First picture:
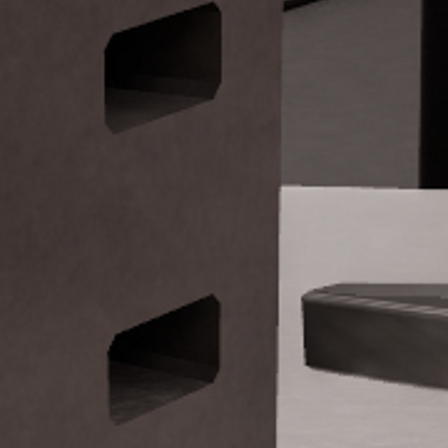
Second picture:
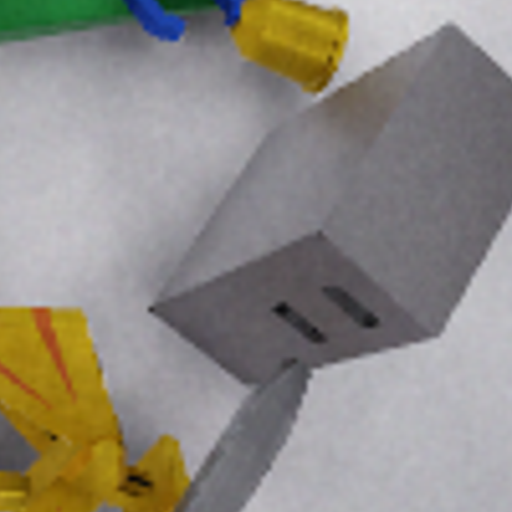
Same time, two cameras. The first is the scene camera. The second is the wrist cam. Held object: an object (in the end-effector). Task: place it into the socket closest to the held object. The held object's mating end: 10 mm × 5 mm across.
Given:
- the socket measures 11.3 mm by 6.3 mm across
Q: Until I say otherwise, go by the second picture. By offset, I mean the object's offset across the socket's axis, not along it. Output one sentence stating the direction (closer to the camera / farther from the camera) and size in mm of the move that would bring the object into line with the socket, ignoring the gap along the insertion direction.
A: Move it 1.7 mm farther from the camera.
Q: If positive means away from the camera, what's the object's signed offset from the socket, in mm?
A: -1.7 mm
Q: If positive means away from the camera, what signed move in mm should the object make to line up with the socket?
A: +1.7 mm
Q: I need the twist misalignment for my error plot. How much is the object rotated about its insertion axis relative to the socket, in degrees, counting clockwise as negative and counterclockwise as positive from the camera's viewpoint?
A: -6°
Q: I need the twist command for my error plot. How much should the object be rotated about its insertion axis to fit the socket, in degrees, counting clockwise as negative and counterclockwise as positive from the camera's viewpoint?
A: 6°
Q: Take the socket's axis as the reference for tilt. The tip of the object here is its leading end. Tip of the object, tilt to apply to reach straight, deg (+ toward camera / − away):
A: 9°
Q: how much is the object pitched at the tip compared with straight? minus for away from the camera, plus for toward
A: -9°
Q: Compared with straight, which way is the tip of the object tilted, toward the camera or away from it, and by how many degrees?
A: Away from the camera, 9°
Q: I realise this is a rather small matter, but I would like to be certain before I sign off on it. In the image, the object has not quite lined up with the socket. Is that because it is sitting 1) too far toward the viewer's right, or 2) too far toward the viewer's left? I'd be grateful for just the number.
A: 1
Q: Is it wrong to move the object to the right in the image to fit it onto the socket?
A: Yes
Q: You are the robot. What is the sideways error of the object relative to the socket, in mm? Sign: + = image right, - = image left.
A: +4.1 mm
